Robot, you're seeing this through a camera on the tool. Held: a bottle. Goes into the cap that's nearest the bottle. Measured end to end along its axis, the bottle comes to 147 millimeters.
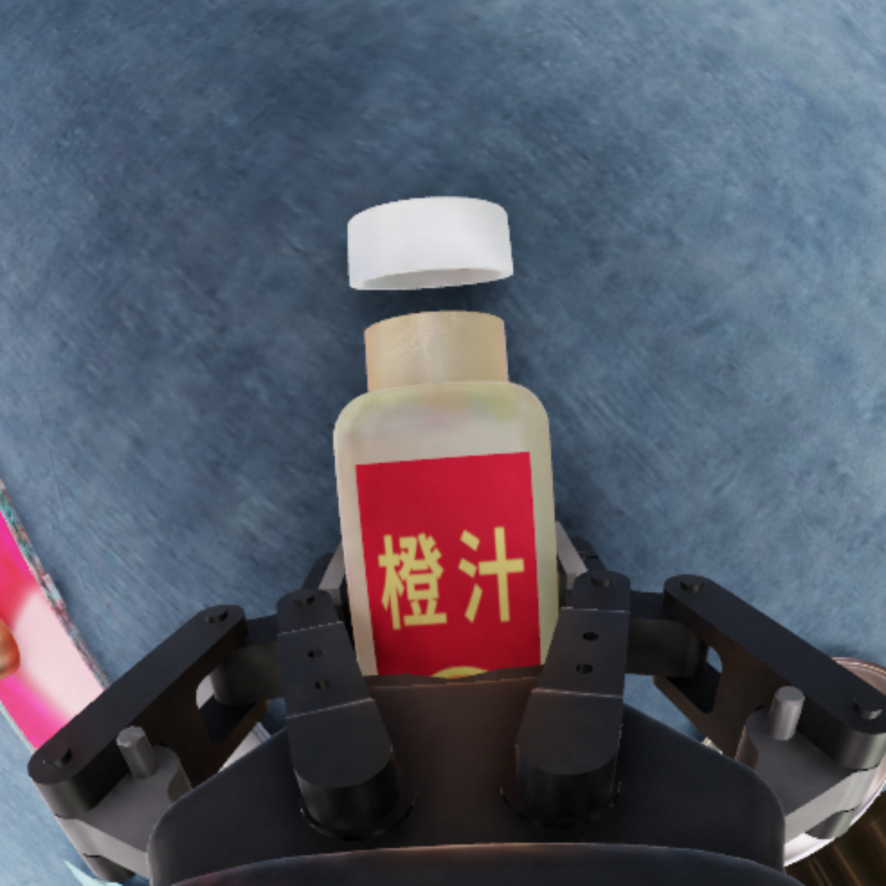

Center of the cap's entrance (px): (431, 279)
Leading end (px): (434, 328)
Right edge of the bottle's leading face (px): (503, 324)
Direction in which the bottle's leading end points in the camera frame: [-0.07, -0.99, -0.12]
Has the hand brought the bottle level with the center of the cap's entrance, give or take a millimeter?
No
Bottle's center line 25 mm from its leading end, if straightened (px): (441, 425)
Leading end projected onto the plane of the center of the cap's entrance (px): (430, 281)
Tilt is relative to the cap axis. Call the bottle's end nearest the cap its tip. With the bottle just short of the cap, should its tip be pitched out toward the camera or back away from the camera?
Out toward the camera
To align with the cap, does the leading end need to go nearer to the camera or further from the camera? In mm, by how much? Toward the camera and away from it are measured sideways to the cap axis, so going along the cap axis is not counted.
Can't tell exactly from this view: somewhere between 12 mm nearer and 4 mm further. A closer look or another angle would help.
